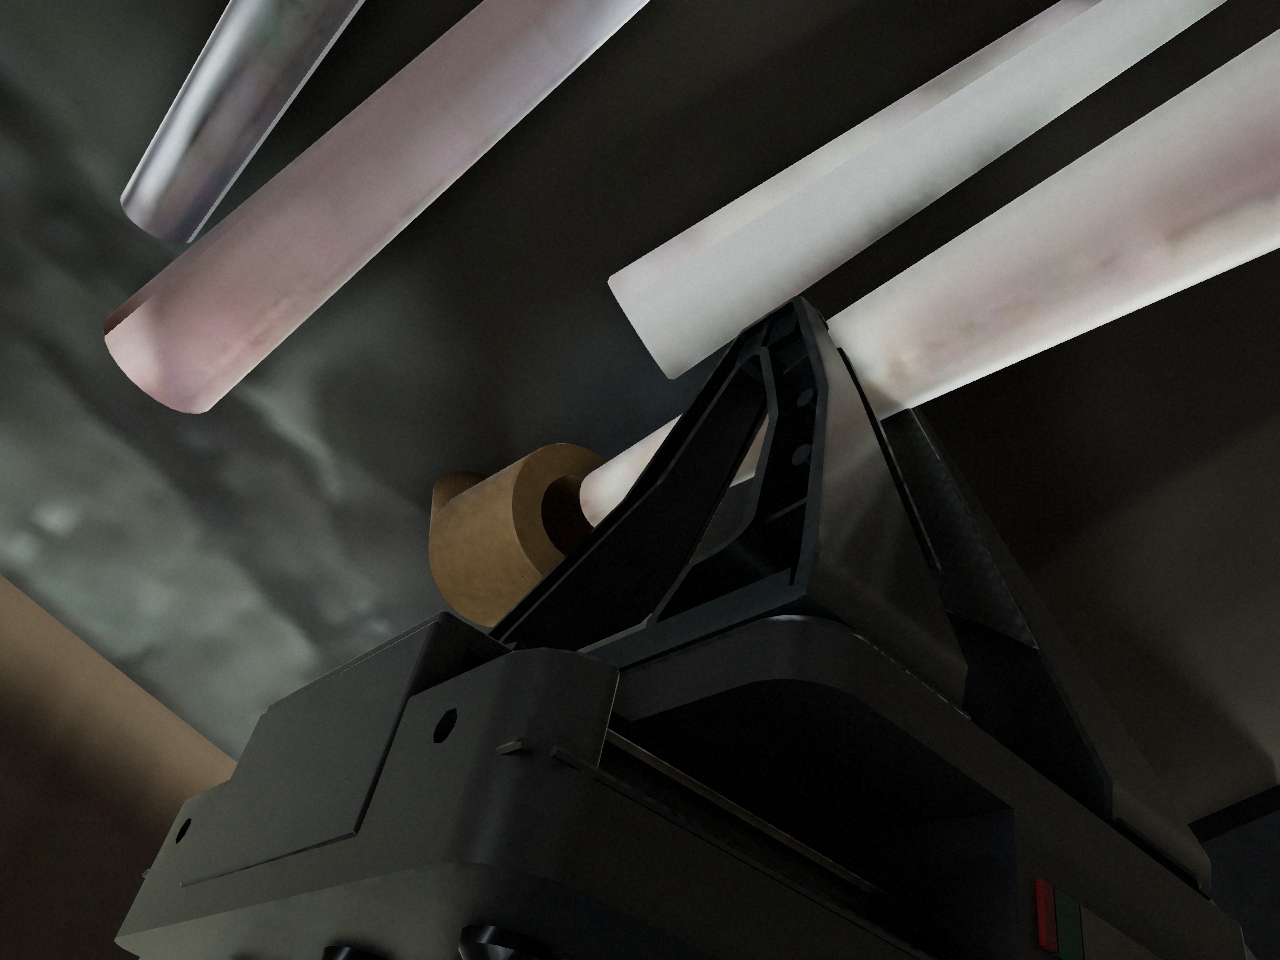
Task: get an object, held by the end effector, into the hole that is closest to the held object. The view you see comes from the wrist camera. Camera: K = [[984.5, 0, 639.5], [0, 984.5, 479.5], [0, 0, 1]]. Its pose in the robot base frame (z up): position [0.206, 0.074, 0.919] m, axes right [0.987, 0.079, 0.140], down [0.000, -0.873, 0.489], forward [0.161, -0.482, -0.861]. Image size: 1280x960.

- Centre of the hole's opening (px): [578, 517]
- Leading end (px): [604, 504]
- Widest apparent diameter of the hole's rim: 90 px
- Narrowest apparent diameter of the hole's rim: 70 px
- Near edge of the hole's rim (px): [546, 533]
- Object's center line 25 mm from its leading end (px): [693, 457]
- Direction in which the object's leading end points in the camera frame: [-0.64, 0.35, 0.69]
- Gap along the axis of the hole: 2.5 mm
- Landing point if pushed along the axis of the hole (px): [597, 508]
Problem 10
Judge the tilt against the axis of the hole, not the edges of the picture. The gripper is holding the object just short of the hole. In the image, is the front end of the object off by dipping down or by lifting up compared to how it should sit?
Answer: down
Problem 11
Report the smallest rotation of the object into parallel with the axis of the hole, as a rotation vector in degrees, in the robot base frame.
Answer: [3, -2, 0]
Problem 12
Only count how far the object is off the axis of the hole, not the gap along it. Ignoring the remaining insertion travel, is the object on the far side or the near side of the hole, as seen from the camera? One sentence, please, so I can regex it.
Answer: It is on the far side.
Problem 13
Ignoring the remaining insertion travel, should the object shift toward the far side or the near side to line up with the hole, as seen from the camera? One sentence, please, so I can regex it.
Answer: It should shift toward the near side.
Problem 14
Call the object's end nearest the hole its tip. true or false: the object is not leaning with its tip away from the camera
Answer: true
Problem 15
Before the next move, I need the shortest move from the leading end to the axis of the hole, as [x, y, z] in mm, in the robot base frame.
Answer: [-3.8, -0.1, 3.5]
